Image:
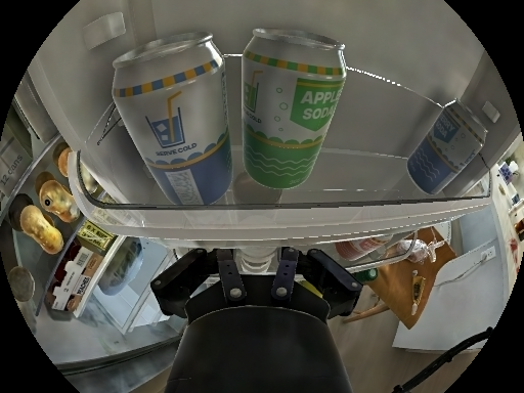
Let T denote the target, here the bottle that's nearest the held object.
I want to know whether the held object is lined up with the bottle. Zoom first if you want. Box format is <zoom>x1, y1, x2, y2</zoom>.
<zoom>190, 180, 300, 290</zoom>
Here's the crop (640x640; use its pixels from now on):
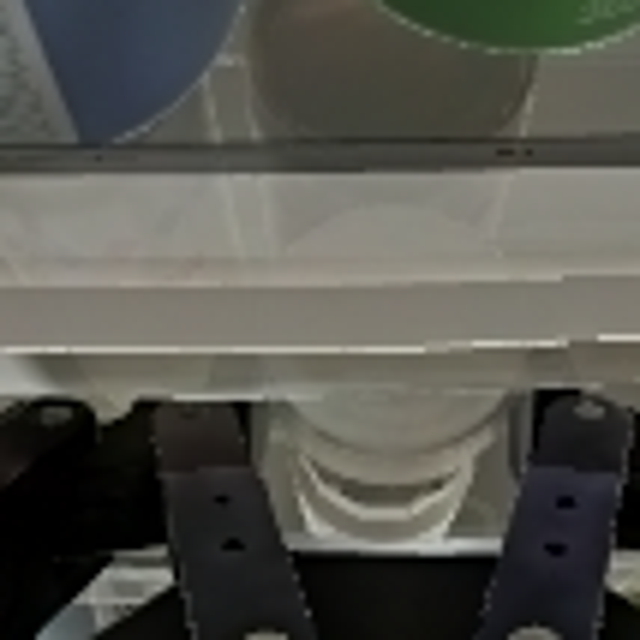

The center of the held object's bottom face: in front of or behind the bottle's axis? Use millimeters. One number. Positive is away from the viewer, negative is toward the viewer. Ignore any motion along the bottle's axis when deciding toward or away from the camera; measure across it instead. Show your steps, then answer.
Lower end at [391, 362], bottle at [385, 423]
Gap along the axis ≈ 49.2 mm
Pushed straight on, it lands at [383, 434]
Its miss has a component of 11.6 px toward the viewer
Scale that way ≈ 4.42 px/mm
Offset = 11.6 / 4.42 = 2.6 mm
So: -2.6

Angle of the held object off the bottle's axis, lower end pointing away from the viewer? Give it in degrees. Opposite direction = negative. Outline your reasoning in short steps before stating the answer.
If it were straight, the held object would be seen about 19° from end-on
It's seen about 20° from end-on
Its upper end leans 20 - 19 = 1° away from the viewer, so its lower end points toward the viewer
So: -1
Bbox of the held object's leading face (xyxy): [264, 248, 519, 485]
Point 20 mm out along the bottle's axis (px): [388, 396]
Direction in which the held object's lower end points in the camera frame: [-0.04, 0.55, 0.83]
